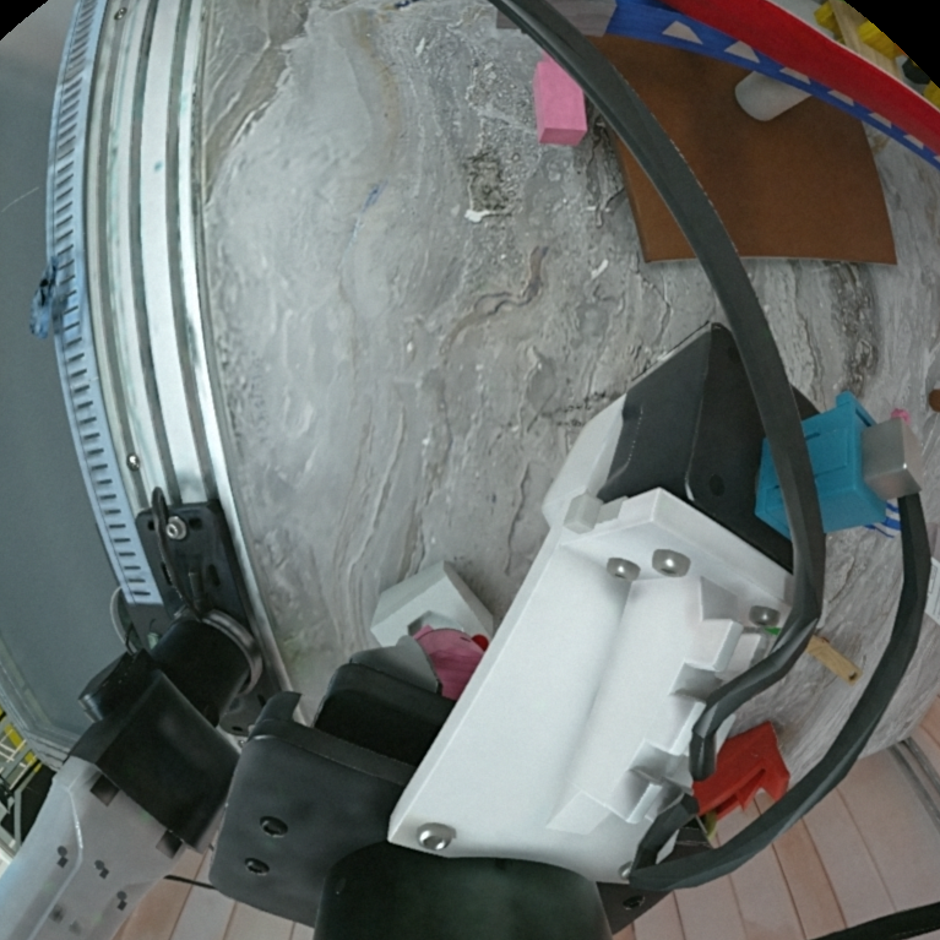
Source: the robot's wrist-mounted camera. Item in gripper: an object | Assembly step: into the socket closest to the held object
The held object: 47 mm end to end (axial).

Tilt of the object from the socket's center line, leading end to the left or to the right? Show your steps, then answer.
Leading end at [439, 655]
30 mm back along its center line: [448, 677]
If it were straight, that would be at [446, 679]
The difference has a component of 2.4 px to the right
At about 2.64 px/mm, that's 2.4 / 2.64 = 0.9 mm
Its tail end leans asin(0.9 / 30) = 2° that way, so its leading end points to the left
=> Left
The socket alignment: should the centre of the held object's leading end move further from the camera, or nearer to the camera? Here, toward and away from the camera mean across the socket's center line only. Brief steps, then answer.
Leading end at [439, 655], socket at [437, 643]
Gap along the axis ≈ 26.7 mm
Pushed straight in, it lands at [435, 638]
Its miss has a component of 4.6 px nearer to the camera
Scale that way ≈ 1.9 px/mm
Offset = 4.6 / 1.9 = 2.4 mm
=> Further
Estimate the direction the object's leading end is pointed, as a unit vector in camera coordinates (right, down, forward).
[-0.13, -0.02, 0.99]
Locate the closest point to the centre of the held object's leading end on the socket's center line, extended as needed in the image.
[442, 659]
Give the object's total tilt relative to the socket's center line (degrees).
2°
